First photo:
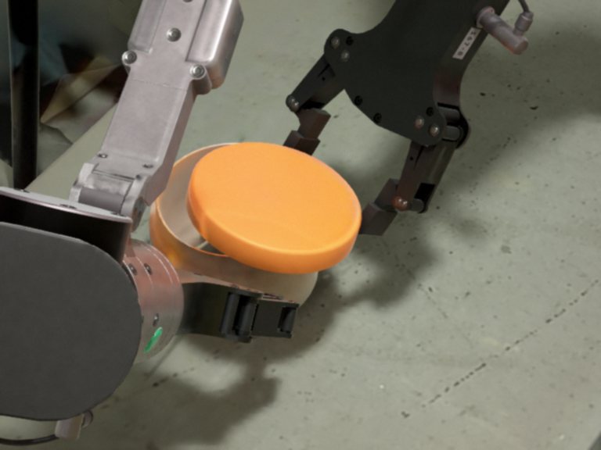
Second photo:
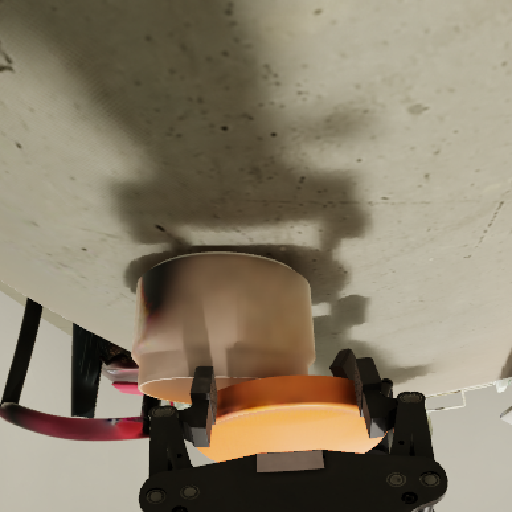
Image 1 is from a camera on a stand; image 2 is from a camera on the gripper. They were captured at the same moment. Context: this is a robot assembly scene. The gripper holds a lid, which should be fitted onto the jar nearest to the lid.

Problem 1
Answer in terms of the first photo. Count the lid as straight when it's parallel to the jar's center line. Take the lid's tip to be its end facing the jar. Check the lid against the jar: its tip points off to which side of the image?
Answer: Left
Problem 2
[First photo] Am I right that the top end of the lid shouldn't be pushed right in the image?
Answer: Yes
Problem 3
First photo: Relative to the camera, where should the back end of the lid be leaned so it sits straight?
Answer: Toward the camera
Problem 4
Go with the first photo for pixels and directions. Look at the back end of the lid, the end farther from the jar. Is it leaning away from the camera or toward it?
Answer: Away
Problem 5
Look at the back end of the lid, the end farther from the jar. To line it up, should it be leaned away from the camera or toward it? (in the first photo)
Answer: Toward it
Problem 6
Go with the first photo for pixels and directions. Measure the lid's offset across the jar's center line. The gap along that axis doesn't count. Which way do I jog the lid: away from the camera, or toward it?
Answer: away
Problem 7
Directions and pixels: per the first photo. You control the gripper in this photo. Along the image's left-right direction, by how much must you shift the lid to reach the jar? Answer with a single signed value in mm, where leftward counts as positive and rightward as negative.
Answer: +19.3 mm
